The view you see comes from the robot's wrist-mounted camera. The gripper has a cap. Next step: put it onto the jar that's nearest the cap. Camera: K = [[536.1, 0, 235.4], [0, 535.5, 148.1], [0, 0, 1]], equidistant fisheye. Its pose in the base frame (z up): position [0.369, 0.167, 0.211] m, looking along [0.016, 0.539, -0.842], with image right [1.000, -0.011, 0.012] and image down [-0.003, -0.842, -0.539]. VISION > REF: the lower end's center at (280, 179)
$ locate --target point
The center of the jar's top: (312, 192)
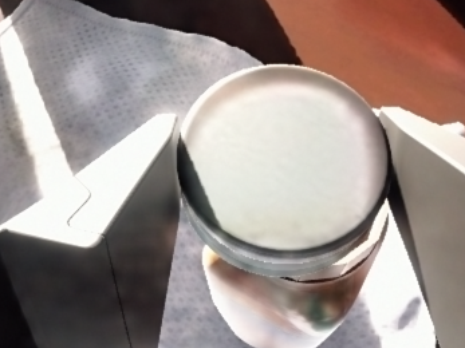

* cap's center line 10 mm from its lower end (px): (285, 157)
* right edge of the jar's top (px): (389, 210)
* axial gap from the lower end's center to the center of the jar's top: 8.3 mm
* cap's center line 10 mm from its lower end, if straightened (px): (285, 154)
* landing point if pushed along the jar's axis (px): (277, 197)

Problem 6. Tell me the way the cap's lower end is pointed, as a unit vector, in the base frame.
[0.01, 0.08, -1.00]

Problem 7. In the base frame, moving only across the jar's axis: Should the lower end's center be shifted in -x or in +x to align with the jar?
+x

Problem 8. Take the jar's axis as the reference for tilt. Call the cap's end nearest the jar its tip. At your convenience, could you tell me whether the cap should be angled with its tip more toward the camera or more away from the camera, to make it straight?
Toward

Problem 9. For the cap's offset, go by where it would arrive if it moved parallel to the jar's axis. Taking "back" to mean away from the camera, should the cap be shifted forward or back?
back

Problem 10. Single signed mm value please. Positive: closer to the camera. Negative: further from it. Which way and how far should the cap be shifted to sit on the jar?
-3.2

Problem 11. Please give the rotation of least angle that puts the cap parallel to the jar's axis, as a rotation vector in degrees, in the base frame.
[-5, 0, 0]

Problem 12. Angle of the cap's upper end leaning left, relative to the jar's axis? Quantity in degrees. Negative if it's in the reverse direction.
-1
